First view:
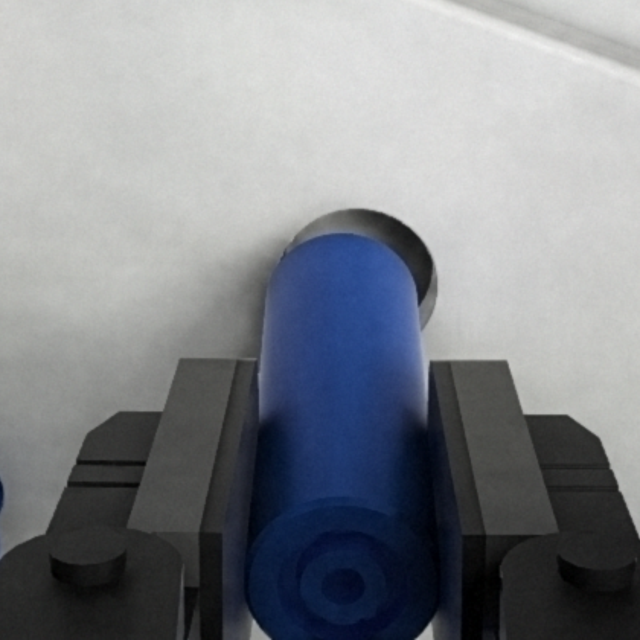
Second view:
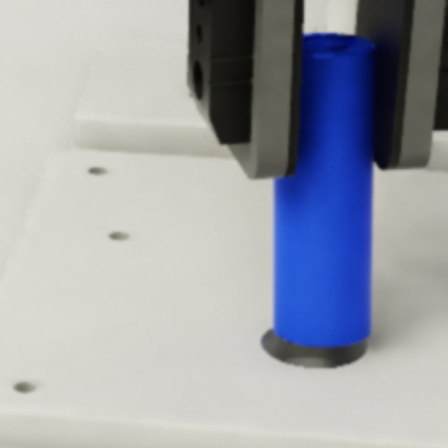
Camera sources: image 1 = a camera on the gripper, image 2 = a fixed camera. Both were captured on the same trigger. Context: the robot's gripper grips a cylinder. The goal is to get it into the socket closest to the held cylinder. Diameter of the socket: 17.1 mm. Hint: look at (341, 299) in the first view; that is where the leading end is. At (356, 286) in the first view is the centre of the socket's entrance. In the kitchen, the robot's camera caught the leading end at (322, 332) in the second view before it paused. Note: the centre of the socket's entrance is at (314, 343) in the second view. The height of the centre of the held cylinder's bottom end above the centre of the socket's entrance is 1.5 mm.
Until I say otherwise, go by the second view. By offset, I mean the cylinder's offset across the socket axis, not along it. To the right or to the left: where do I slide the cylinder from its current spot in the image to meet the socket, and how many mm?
To the left, 1.2 mm
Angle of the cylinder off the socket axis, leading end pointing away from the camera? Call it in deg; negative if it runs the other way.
-7
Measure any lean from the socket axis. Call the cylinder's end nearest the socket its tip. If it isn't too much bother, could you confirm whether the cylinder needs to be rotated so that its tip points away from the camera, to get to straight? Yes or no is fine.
Yes
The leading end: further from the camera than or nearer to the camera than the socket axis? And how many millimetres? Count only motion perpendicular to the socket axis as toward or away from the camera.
1.4 mm further
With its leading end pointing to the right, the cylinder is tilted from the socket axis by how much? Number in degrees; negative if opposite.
2
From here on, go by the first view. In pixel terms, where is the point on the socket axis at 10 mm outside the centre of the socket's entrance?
(357, 319)
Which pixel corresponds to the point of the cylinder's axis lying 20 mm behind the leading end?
(342, 396)
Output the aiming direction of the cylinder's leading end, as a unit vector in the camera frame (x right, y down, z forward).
[0.01, -0.33, 0.94]
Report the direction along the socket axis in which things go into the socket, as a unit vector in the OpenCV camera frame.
[0.00, -0.20, 0.98]
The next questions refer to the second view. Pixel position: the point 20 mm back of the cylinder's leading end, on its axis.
(322, 216)
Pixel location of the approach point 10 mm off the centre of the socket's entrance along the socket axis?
(316, 288)
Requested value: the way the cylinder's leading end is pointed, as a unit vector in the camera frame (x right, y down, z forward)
[0.04, 0.97, 0.25]
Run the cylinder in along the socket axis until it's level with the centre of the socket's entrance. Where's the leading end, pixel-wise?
(321, 340)
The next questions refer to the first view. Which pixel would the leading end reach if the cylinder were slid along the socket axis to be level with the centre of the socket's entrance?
(341, 294)
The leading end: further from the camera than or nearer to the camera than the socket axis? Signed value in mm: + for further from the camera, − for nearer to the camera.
0.9
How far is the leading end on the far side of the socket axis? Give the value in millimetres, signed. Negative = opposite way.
0.9
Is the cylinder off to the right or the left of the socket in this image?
The left
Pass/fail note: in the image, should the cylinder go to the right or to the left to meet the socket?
To the right
